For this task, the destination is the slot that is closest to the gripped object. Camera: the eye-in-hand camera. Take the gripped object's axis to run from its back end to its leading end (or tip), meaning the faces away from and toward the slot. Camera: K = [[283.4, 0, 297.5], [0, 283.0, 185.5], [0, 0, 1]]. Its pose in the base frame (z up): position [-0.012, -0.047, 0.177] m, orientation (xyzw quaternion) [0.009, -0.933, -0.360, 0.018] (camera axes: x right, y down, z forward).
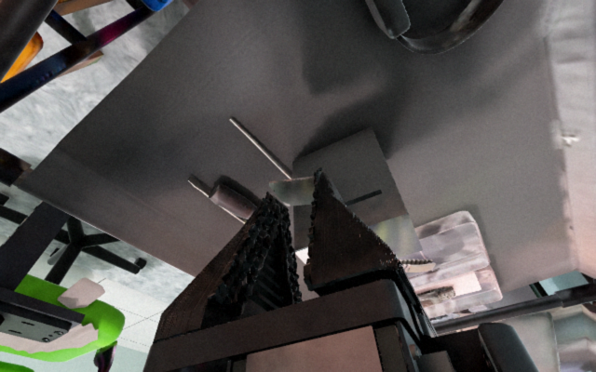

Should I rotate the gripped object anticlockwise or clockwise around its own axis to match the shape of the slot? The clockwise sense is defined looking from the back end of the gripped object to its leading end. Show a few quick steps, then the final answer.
Across its leading end, its midline runs from (286, 205) to (334, 201)
Matched to the slot, that would run from (284, 213) to (334, 194)
So it's rolled about 20° clockwise
=> Anticlockwise
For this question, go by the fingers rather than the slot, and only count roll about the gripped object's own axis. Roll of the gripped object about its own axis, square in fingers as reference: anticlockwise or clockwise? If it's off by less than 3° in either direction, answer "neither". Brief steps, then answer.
Across its leading end, its midline runs from (286, 205) to (334, 201)
Square in the fingers, that would run from (284, 213) to (334, 193)
So it's rolled about 21° clockwise
=> Clockwise
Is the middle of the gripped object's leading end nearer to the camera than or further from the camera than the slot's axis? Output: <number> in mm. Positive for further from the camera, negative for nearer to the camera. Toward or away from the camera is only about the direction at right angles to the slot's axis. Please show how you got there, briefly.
Leading end at (309, 203), slot at (354, 201)
Gap along the axis ≈ 19.1 mm
Pushed straight in, it lands at (324, 224)
Its miss has a component of 3.1 px nearer to the camera
Scale that way ≈ 1.27 px/mm
Offset = 3.1 / 1.27 = 2.4 mm
=> -2.4
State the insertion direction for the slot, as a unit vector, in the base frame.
[-0.50, 0.87, 0.00]
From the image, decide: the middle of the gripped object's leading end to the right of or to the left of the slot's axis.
Left
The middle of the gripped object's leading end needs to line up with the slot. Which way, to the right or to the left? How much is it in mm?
Right, 21.9 mm
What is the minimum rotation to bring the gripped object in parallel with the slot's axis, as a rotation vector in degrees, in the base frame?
[0, 0, 0]
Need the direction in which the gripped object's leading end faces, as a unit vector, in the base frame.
[-0.49, 0.87, -0.01]
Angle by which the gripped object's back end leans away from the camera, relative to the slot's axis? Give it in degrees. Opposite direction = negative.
-1
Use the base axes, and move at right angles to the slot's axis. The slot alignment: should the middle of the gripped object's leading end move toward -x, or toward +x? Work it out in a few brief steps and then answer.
Move to the right ≈ 21.9 mm, along [-0.83, -0.47, -0.29]
Move further from the camera ≈ 2.4 mm, along [0.25, 0.14, -0.96]
x: 21.9 × -0.83 + 2.4 × 0.25 = -17.6 mm
=> -x
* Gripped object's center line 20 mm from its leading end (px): (290, 179)
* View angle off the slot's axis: 44°
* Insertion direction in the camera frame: [0.47, 0.65, 0.60]
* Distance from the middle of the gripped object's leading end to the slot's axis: 22.0 mm
